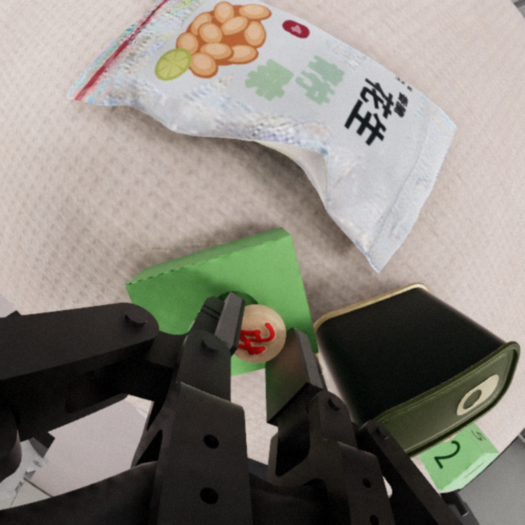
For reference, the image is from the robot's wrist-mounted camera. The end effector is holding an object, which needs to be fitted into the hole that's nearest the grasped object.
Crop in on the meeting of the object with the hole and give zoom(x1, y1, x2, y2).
zoom(160, 270, 340, 450)
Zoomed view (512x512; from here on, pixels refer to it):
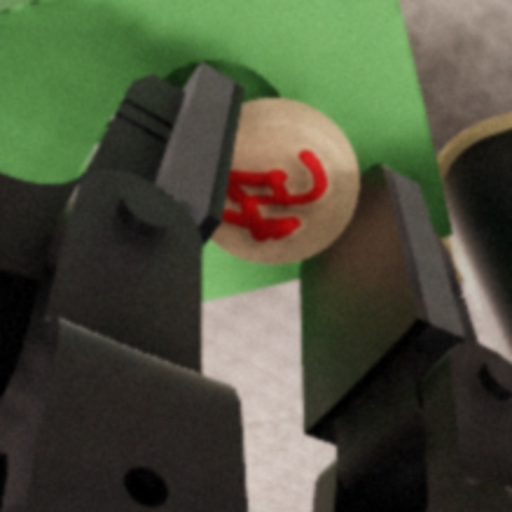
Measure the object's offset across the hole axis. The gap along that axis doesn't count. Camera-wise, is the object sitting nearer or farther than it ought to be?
nearer
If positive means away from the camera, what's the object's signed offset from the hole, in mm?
-2.2 mm
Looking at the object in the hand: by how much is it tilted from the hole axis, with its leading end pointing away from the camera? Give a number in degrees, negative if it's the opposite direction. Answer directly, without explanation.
3
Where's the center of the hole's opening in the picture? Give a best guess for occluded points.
[215, 129]
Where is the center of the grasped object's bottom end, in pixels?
[272, 167]
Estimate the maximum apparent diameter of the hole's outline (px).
147 px
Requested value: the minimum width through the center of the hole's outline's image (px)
130 px
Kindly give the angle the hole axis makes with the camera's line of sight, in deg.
26°
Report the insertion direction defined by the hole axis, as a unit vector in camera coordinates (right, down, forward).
[-0.07, -0.25, 0.96]
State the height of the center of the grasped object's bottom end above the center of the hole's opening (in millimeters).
18.0 mm
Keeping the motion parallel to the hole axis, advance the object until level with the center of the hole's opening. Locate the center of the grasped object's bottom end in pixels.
[268, 117]
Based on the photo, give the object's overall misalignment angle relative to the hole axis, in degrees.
4°
